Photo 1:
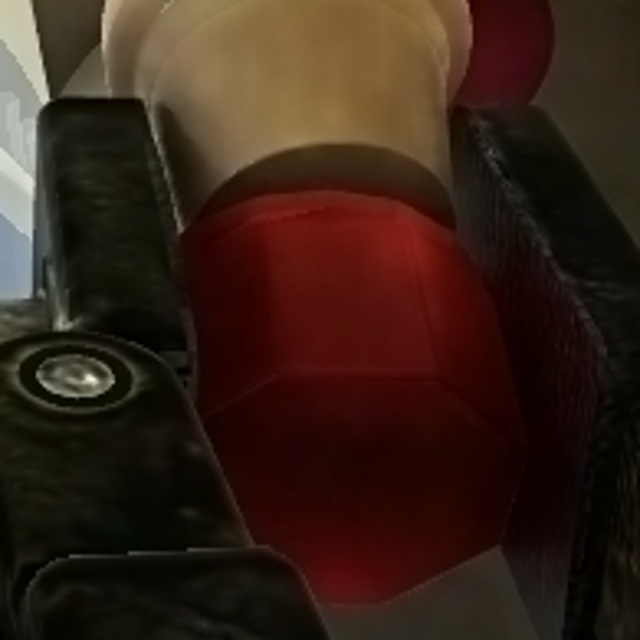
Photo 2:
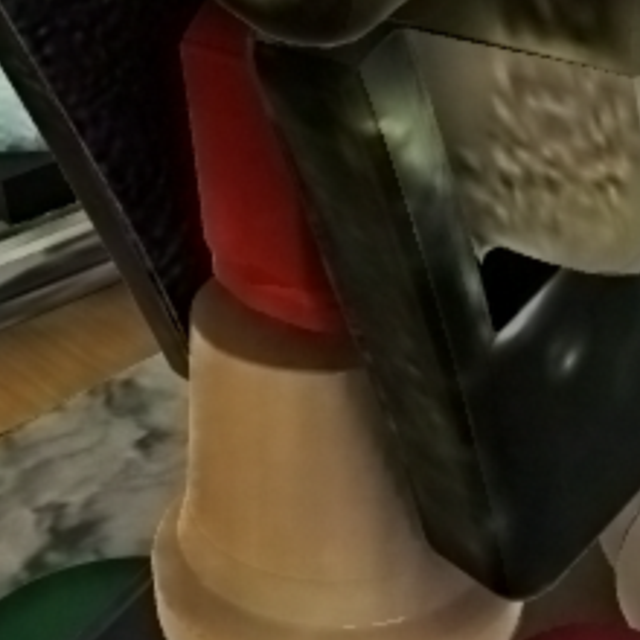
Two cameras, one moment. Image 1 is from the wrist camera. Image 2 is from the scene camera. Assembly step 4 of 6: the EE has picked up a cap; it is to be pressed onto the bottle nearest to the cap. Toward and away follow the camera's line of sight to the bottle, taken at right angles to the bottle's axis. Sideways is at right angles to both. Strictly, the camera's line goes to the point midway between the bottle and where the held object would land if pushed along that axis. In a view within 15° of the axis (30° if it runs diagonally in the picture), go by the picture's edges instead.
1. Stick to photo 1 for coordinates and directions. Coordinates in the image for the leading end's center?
[303, 314]
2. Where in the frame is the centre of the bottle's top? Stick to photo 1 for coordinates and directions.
[322, 240]
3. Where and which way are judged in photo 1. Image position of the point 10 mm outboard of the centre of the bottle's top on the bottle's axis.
[344, 355]
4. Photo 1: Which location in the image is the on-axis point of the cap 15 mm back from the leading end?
[333, 498]
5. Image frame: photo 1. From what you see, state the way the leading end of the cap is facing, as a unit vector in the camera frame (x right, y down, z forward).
[-0.02, -0.65, 0.76]
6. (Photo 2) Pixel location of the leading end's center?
[398, 246]
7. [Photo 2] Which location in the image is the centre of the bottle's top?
[330, 297]
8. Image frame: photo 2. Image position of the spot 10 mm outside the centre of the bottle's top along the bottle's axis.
[317, 141]
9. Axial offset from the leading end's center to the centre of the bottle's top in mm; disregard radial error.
2 mm
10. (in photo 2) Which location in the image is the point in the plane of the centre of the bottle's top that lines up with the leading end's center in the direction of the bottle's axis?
[399, 274]
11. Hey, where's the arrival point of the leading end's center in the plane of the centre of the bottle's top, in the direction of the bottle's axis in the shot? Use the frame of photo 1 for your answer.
[300, 294]
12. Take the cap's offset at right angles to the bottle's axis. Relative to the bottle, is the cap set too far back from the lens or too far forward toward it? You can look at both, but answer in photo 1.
Too far back from the lens, 5 mm.
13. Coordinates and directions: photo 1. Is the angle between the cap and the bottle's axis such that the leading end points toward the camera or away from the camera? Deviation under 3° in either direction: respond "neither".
neither
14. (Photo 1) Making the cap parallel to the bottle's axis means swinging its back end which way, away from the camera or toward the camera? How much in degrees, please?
toward, 1°
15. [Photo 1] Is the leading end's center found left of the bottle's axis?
yes
